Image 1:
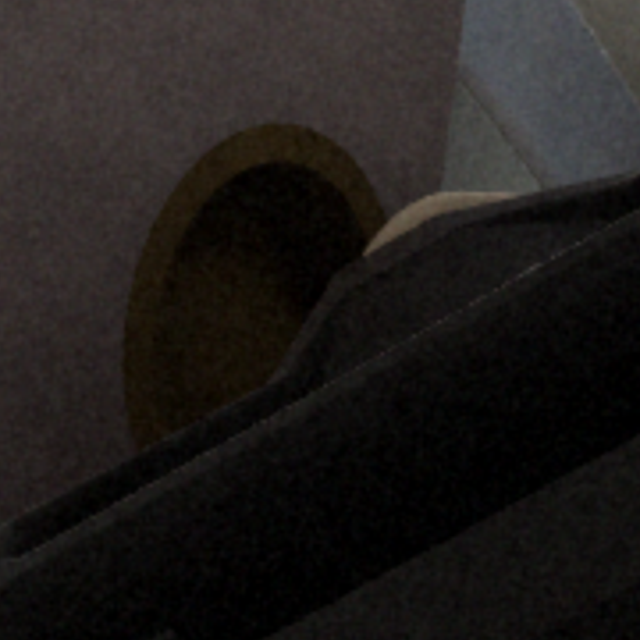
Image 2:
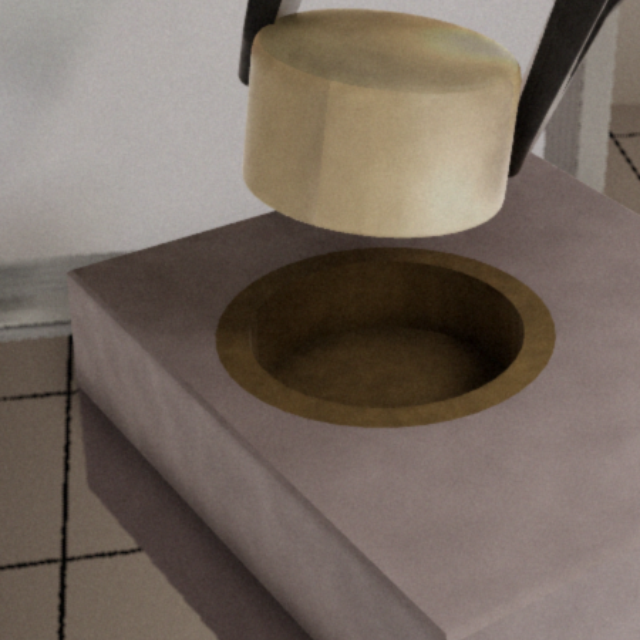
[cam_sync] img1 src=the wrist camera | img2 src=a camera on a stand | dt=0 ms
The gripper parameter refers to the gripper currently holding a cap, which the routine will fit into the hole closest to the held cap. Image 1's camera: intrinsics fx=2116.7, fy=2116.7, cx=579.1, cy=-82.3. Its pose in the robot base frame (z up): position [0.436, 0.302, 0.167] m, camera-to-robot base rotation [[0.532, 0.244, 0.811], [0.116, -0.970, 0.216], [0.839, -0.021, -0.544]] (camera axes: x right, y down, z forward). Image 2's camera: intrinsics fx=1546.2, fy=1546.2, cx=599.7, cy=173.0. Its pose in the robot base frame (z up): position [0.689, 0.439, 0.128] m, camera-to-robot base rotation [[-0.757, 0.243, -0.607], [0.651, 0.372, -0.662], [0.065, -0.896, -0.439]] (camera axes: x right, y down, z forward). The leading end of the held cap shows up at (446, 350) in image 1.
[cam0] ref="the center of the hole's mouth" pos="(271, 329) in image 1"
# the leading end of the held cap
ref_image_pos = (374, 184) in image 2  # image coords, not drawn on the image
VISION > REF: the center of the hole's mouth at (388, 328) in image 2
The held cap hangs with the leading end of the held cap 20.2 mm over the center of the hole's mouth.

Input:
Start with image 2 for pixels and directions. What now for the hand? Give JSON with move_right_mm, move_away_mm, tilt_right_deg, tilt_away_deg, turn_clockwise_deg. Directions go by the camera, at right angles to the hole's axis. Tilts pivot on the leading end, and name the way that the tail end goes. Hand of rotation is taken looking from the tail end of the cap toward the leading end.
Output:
{"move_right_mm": 1.6, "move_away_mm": 1.0, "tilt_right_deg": -6, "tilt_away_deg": -4, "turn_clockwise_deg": 0}
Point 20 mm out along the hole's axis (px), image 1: (433, 347)
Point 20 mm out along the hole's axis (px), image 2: (388, 181)
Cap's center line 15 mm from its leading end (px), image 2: (388, 61)
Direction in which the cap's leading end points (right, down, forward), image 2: [-0.16, 0.92, 0.35]
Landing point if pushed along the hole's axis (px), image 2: (374, 333)
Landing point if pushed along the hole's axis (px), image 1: (284, 332)
